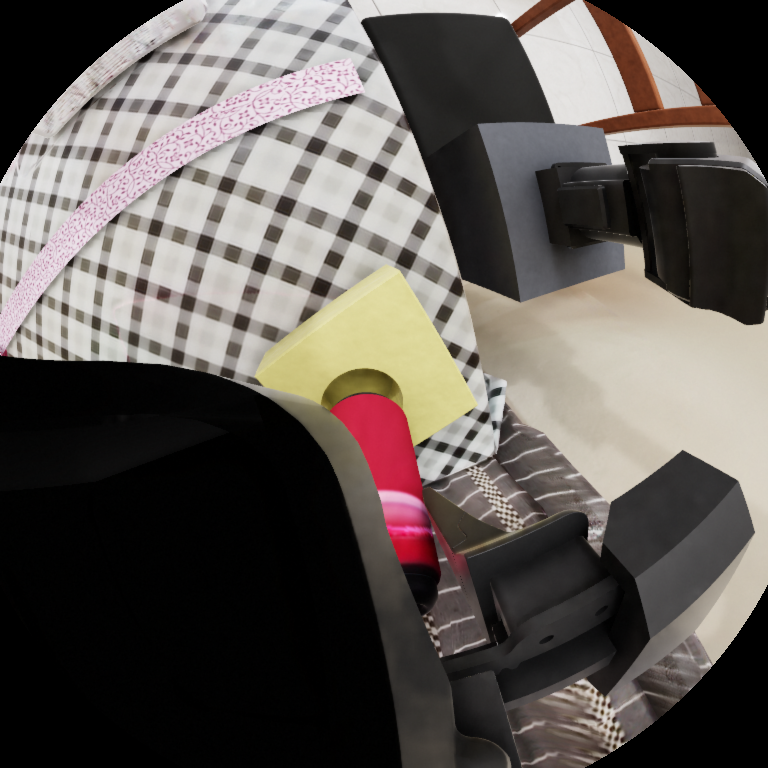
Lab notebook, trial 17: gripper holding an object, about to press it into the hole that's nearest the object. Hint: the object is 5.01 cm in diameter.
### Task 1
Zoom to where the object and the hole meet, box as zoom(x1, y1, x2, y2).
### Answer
zoom(250, 330, 410, 490)
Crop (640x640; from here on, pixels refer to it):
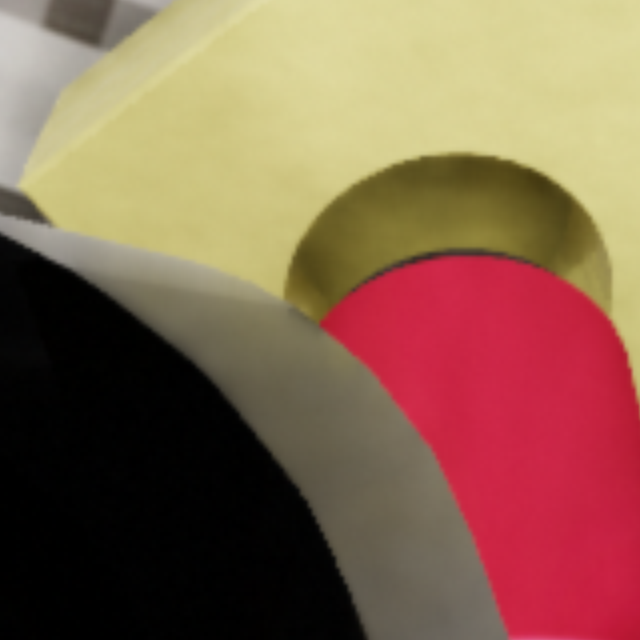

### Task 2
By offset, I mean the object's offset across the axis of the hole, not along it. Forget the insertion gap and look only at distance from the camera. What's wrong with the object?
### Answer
Too far from the camera.

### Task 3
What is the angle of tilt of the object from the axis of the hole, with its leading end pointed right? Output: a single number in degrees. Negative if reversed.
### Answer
3

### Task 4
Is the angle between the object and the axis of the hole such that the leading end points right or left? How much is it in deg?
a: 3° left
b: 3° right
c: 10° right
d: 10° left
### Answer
b
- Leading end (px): (459, 372)
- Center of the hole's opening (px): (450, 304)
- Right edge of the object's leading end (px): (603, 345)
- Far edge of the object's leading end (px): (483, 480)
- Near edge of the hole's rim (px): (418, 157)
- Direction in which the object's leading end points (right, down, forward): [-0.12, -0.47, 0.87]
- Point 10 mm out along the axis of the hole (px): (458, 340)
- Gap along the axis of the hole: 7 mm
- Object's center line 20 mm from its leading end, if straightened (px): (477, 455)
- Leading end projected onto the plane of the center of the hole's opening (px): (453, 348)
